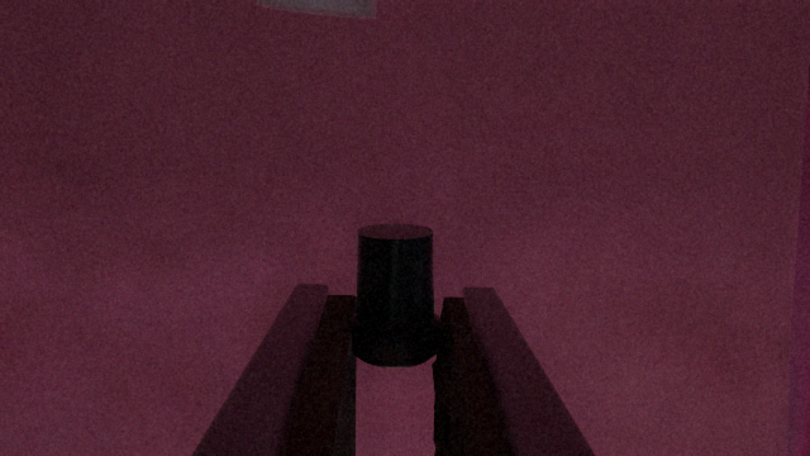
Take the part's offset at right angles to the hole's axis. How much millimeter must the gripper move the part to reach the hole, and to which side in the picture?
8.3 mm to the left
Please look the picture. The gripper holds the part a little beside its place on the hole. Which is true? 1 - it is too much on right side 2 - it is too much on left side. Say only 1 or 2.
1
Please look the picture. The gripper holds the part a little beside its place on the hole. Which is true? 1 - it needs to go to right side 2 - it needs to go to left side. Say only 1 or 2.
2
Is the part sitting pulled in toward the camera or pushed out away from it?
Pushed out away from the camera, 3.5 mm.
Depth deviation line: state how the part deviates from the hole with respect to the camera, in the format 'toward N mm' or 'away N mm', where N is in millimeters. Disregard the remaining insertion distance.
away 3.5 mm
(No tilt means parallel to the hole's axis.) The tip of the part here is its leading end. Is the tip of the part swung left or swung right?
It's swung left.
